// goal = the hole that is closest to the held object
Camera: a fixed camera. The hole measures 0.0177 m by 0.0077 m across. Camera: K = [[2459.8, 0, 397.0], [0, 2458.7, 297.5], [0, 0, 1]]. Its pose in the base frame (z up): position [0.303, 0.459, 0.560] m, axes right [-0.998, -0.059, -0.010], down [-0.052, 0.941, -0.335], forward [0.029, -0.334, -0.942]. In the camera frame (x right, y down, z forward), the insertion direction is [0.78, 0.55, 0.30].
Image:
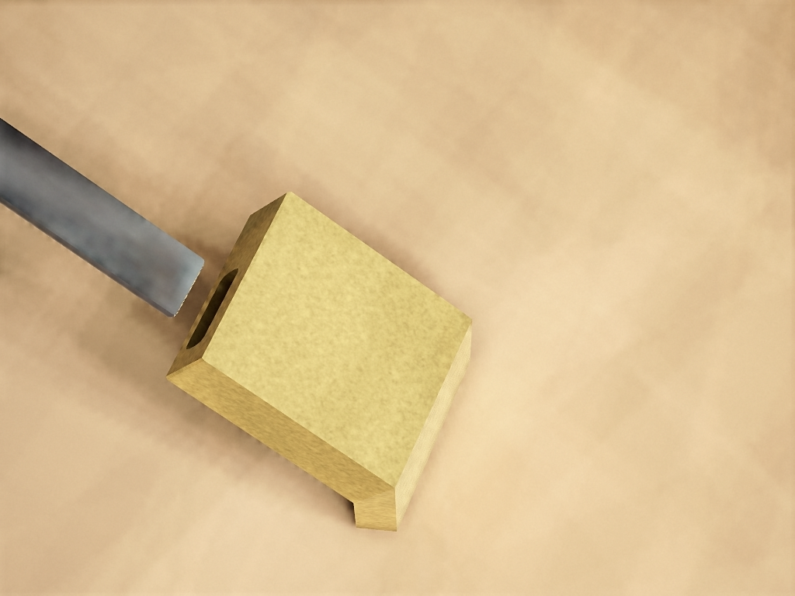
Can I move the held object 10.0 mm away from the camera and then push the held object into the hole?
No. Roll the held object 3° counterclockwise, as seen from its tail end. Then make that move, and slide it straight in.
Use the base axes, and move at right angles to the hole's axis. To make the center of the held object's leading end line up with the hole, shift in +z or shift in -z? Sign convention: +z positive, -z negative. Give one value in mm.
-8.5
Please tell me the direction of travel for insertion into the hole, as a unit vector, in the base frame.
[-0.80, 0.37, -0.48]
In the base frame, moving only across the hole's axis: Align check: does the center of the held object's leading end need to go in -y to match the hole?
yes
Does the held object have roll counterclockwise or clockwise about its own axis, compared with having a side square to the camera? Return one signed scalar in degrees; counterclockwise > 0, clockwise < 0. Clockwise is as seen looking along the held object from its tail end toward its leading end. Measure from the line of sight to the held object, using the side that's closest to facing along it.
24
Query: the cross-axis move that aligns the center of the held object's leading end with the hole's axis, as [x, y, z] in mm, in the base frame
[3.3, -3.9, -8.5]
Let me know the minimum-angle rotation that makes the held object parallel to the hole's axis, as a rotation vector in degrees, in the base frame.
[0, 0, 0]
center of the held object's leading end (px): [189, 290]
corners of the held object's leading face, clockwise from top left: [201, 263], [208, 259], [176, 318], [169, 321]
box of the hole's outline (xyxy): [186, 268, 237, 349]
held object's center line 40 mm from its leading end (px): [6, 165]
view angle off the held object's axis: 76°
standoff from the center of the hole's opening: 8.0 mm
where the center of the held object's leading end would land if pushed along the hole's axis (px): [224, 314]
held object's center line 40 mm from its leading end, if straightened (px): [5, 166]
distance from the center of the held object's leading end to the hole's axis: 10.0 mm
